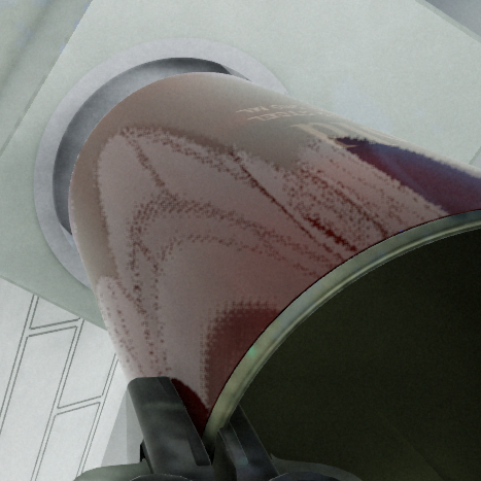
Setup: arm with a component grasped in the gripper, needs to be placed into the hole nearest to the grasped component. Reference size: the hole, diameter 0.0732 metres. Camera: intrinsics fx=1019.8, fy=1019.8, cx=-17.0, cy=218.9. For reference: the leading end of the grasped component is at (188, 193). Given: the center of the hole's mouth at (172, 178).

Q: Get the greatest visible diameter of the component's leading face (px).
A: 250 px
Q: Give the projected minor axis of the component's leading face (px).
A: 222 px
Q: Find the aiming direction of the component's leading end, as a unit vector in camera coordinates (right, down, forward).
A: [-0.12, -0.34, 0.93]
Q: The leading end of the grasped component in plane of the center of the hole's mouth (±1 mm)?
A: No
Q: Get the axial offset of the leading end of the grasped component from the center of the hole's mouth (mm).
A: 24 mm
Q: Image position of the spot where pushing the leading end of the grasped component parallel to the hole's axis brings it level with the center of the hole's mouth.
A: (165, 169)
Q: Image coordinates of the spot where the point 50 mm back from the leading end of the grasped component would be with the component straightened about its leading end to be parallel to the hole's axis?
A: (252, 256)
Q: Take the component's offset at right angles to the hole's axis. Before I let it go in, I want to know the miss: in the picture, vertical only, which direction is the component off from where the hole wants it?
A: Up
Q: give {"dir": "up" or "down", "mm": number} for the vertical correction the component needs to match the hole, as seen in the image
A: {"dir": "down", "mm": 3}
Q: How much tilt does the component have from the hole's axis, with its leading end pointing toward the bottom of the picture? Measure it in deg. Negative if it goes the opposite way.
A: -1
